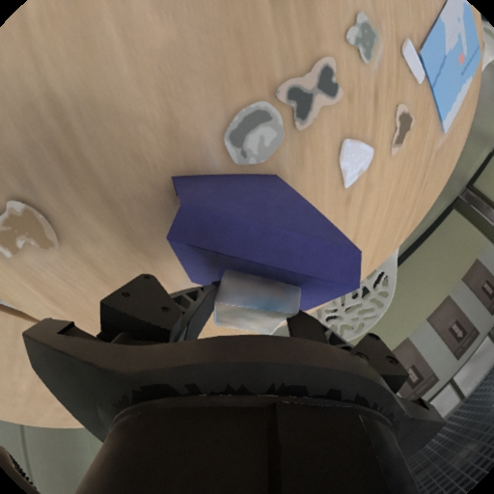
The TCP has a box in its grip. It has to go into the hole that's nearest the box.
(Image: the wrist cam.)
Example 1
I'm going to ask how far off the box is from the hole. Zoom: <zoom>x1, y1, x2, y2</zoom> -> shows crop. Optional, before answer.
<zoom>190, 200, 380, 390</zoom>
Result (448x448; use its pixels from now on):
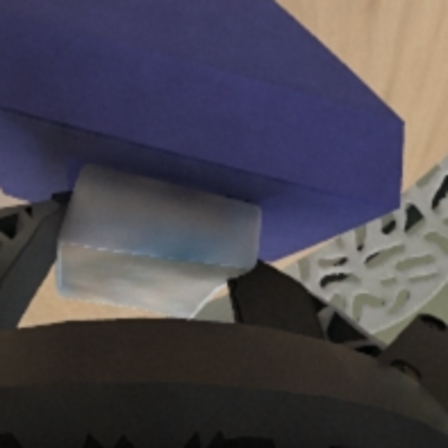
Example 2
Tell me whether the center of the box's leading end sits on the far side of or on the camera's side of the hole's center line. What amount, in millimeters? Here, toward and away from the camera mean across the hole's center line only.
Unclear from this view: probably between 7.0 mm to the camera's side and 6.0 mm to the far side. I'd look again from closer, or from another side.
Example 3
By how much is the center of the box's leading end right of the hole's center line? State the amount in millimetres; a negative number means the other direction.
+3.9
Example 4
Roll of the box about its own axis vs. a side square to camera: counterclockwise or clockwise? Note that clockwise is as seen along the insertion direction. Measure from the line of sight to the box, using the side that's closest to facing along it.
Clockwise
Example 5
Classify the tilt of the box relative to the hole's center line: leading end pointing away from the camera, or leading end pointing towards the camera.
Away
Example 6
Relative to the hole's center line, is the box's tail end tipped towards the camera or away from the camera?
Towards
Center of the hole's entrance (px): [147, 204]
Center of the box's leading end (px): [153, 227]
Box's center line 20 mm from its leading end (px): [140, 284]
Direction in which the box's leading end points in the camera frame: [0.22, -0.77, 0.60]
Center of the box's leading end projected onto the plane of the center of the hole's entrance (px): [159, 205]
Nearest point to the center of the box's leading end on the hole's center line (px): [141, 225]
